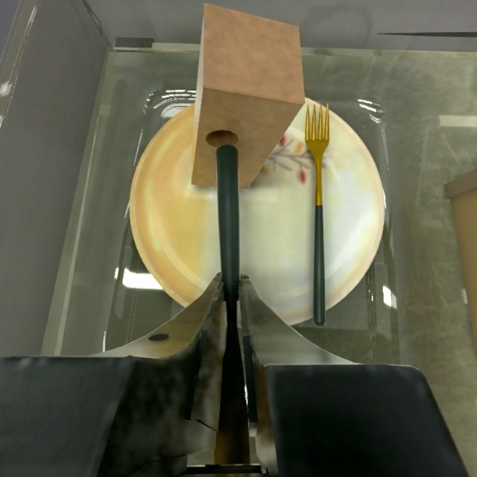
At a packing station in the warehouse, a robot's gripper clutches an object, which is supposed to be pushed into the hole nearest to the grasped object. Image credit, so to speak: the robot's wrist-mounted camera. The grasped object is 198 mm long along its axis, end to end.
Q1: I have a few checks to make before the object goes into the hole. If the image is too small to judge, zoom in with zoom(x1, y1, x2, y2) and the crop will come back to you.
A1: zoom(170, 100, 280, 210)
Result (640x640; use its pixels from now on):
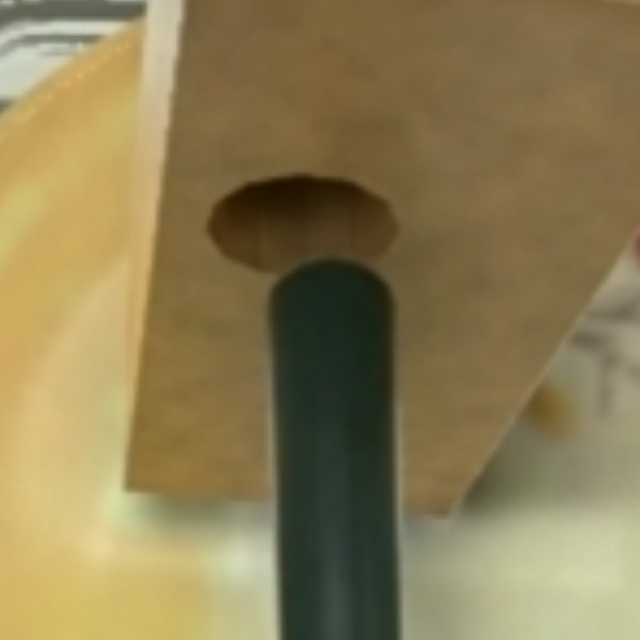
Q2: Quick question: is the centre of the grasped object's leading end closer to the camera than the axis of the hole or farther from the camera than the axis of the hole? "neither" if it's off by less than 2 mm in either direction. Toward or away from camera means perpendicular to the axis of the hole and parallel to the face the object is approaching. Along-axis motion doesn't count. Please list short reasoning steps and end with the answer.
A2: Leading end at (329, 272), hole at (302, 228)
Gap along the axis ≈ 0.8 mm
Pushed straight in, it lands at (329, 264)
Its miss has a component of 35.4 px farther from the camera
Scale that way ≈ 5.82 px/mm
Offset = 35.4 / 5.82 = 6.1 mm
=> Farther
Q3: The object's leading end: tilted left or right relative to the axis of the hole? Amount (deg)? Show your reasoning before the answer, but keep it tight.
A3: Leading end at (329, 272)
30 mm back along its center line: (337, 541)
If it were straight, that would be at (332, 545)
The difference has a component of 5.1 px right
At about 10.15 px/mm, that's 5.1 / 10.15 = 0.5 mm
Its back end leans asin(0.5 / 30) = 1° that way, so its leading end points left
=> 1° left
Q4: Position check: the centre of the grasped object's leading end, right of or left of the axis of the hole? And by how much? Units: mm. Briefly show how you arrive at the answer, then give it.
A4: Leading end at (329, 272), hole at (302, 228)
Gap along the axis ≈ 0.8 mm
Pushed straight in, it lands at (329, 264)
Its miss has a component of 26.9 px right
Scale that way ≈ 9.89 px/mm
Offset = 26.9 / 9.89 = 2.7 mm
=> 2.7 mm right
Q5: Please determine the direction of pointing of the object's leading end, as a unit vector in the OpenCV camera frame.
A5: [-0.04, -0.97, 0.24]
